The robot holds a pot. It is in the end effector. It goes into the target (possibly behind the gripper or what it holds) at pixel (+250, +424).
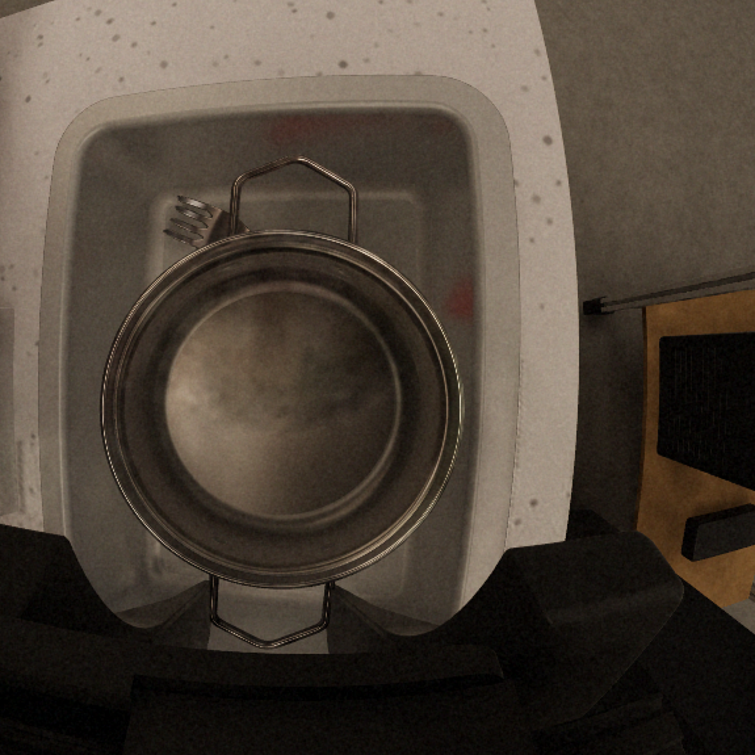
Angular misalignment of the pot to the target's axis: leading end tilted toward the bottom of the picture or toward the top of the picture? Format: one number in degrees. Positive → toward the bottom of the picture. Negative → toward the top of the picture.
1.7

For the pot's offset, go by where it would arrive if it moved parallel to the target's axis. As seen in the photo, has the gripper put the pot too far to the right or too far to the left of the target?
It has put it too far to the right.

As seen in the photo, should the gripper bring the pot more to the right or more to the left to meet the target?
It should bring it more to the left.

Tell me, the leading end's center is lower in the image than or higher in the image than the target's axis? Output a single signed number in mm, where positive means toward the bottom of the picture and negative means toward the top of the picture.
-8.7

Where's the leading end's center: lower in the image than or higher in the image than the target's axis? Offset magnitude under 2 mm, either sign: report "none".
higher

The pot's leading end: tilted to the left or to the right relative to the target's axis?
left

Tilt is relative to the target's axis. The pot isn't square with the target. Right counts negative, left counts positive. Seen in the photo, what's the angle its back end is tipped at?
-10.3°
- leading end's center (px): (281, 405)
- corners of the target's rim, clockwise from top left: (79, 129), (468, 105), (439, 703), (78, 653)
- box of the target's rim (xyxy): [78, 105, 468, 703]
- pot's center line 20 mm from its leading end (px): (282, 411)
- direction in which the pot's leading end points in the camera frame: [0.01, 0.09, 1.00]
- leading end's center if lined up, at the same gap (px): (241, 430)
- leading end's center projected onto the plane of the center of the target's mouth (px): (287, 400)
